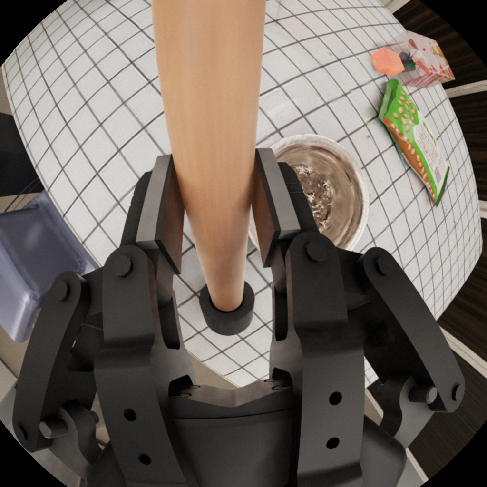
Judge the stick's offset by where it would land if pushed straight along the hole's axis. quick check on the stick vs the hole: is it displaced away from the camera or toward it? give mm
toward the camera, 2 mm
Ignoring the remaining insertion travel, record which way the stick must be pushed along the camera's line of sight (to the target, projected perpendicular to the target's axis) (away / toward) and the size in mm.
Away, 2 mm
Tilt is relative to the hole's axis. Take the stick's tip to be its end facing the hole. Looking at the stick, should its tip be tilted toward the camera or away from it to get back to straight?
toward
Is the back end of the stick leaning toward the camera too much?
Yes
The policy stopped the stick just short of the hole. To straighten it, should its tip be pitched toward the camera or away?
Its tip should be pitched toward the camera.
